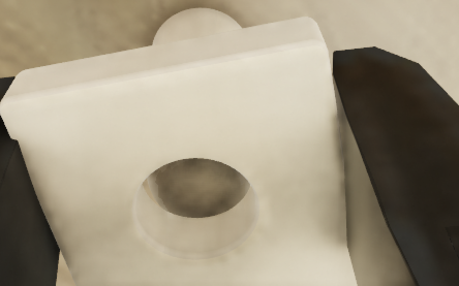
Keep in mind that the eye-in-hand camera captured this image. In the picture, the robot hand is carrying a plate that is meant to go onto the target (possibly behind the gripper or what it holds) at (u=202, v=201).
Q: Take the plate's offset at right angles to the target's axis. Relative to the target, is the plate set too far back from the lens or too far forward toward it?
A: Too far forward toward the lens, 9.3 mm.
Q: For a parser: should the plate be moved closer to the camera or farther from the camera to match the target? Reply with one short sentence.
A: It should be moved farther from the camera.
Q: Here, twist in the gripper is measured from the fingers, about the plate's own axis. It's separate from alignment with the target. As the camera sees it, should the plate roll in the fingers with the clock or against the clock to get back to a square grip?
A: with the clock
